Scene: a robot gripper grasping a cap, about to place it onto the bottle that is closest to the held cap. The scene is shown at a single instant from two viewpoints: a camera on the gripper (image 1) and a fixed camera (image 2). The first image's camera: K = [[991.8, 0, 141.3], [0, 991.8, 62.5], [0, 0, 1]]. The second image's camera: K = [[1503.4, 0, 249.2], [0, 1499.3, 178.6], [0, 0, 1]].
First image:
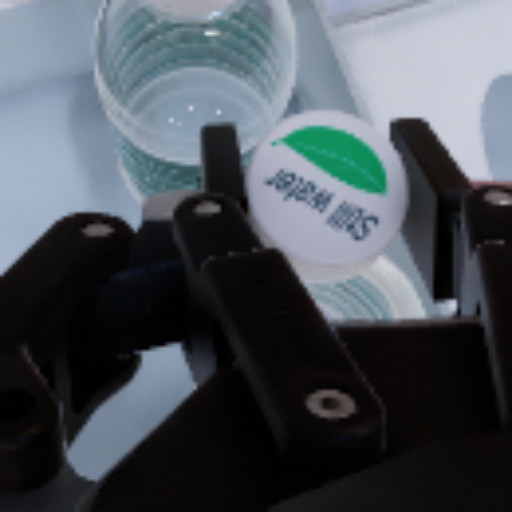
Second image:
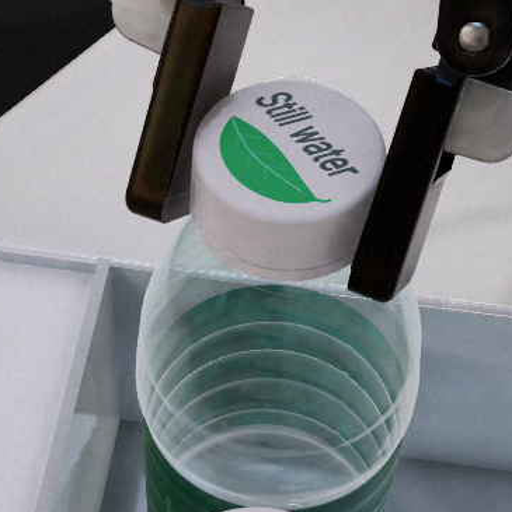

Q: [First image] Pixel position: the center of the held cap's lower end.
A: x=317, y=204
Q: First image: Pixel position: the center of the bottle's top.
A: x=355, y=309
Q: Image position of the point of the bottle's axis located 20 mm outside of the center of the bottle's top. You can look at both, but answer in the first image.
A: x=372, y=292
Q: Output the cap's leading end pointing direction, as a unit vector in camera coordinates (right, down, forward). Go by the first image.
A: [0.03, 0.38, 0.92]
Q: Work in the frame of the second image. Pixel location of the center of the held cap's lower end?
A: x=285, y=206
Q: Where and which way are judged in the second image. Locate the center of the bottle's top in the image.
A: x=297, y=122
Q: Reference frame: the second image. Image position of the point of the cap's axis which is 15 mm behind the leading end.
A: x=290, y=147
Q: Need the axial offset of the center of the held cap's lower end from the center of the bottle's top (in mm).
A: 3 mm
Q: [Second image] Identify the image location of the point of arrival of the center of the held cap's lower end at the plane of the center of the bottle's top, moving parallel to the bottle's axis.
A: x=285, y=216
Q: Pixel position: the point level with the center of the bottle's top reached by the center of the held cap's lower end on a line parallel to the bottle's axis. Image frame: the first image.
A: x=315, y=207
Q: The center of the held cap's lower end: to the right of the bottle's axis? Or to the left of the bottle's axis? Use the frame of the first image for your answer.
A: left
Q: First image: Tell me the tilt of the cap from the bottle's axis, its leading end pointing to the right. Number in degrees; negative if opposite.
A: 0
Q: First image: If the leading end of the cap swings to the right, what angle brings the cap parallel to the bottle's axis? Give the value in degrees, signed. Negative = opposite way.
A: 0
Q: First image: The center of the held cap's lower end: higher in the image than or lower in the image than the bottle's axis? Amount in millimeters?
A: higher, 21 mm
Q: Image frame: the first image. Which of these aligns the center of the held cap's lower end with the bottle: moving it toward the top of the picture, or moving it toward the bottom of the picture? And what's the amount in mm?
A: down, 21 mm
